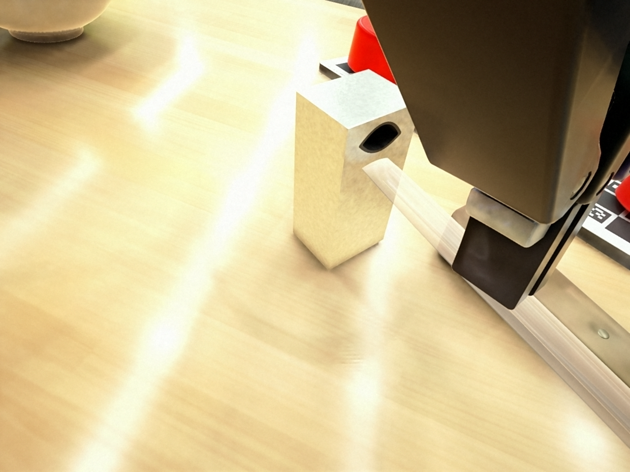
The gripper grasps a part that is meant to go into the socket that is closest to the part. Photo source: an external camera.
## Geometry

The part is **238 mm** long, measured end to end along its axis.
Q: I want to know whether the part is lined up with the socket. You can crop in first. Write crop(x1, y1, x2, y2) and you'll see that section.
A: crop(330, 90, 520, 280)
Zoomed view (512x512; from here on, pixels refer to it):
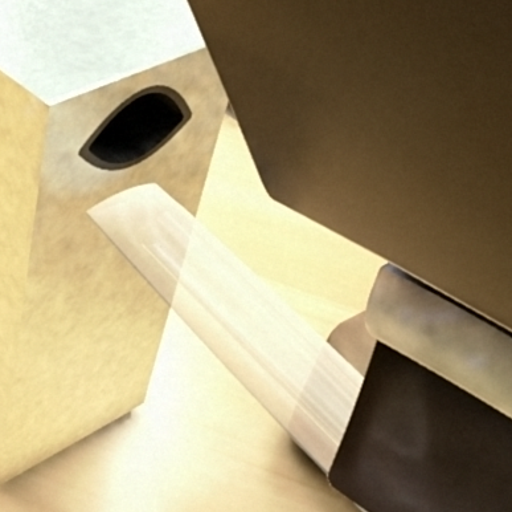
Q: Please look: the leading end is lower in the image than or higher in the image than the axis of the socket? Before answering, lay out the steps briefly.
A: Leading end at (121, 196), socket at (138, 128)
Gap along the axis ≈ 3.2 mm
Pushed straight in, it lands at (106, 184)
Its miss has a component of 64.6 px down in the image
Scale that way ≈ 7.58 px/mm
Offset = 64.6 / 7.58 = 8.5 mm
Answer: lower
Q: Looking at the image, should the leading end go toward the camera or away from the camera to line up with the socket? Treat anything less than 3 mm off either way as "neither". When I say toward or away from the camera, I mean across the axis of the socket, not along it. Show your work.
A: Leading end at (121, 196), socket at (138, 128)
Gap along the axis ≈ 3.2 mm
Pushed straight in, it lands at (106, 184)
Its miss has a component of 7.2 px away from the camera
Scale that way ≈ 3.99 px/mm
Offset = 7.2 / 3.99 = 1.8 mm
Answer: neither
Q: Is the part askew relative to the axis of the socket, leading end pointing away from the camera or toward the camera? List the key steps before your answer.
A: If it were straight, the part would be seen about 58° from end-on
It's seen about 65° from end-on
Its back end leans 65 - 58 = 7° away from the camera, so its leading end points toward the camera
Answer: toward
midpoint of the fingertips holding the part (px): (445, 507)
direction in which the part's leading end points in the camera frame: [-0.58, -0.71, 0.39]
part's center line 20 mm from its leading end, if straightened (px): (227, 278)
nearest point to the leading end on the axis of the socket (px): (154, 140)
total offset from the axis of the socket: 8.7 mm
